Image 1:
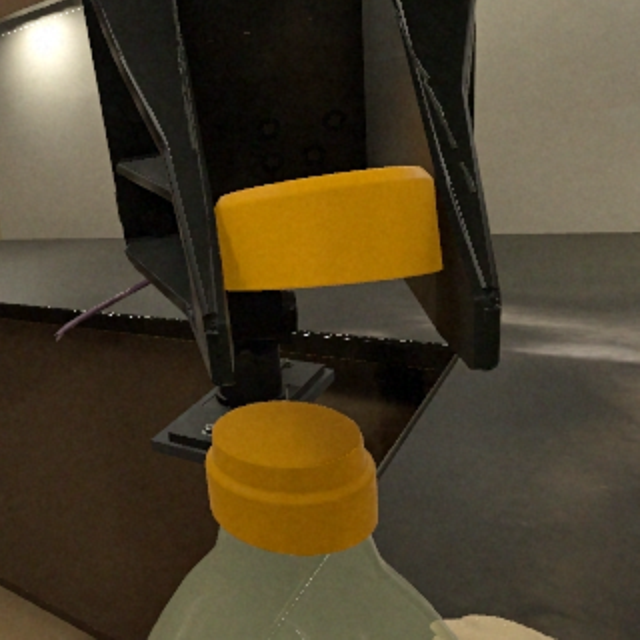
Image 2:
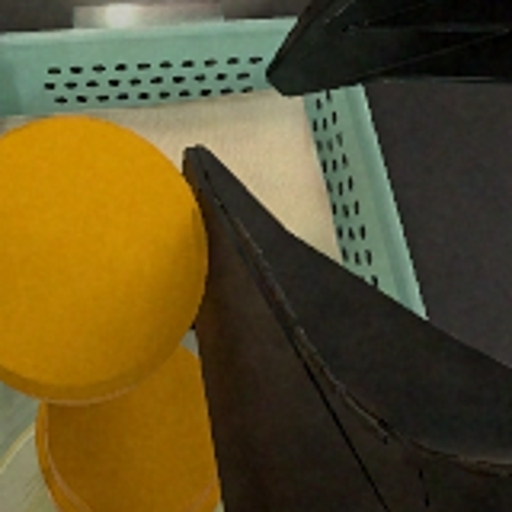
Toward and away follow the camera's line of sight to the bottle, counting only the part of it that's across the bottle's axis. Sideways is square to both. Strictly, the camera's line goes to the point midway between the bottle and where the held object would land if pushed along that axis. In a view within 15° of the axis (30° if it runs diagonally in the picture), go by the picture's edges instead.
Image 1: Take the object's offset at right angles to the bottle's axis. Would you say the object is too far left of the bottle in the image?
No

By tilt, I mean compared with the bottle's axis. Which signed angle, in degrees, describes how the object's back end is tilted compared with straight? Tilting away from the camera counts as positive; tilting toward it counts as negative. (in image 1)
+13°

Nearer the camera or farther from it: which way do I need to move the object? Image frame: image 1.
Farther from it.

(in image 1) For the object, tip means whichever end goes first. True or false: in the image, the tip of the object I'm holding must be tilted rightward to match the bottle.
False
